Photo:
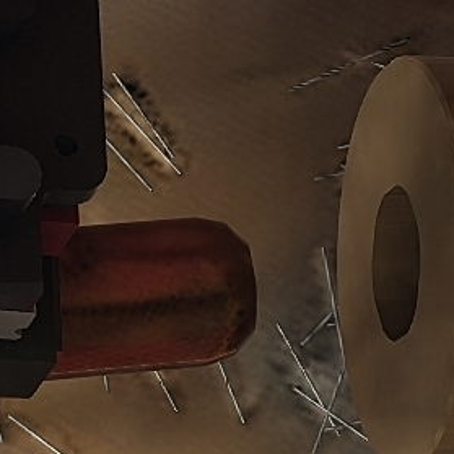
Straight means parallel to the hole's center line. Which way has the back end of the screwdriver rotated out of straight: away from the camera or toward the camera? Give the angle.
Away from the camera, 9°
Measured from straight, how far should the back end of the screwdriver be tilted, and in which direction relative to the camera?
9°, toward the camera
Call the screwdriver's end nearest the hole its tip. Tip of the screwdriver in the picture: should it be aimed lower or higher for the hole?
lower
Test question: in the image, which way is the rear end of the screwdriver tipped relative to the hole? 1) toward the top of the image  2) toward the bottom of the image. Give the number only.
2
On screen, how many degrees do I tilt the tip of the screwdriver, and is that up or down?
5°, down
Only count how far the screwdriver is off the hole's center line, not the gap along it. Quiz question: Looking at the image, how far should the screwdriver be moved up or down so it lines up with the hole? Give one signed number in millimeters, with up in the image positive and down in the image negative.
+3 mm
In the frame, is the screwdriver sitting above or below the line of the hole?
Below
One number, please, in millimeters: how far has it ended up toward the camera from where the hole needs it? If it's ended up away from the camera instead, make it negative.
-8 mm
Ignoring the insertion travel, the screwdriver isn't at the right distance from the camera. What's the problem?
It's too far from the camera.
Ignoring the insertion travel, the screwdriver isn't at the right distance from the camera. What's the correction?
Bring it closer to the camera.
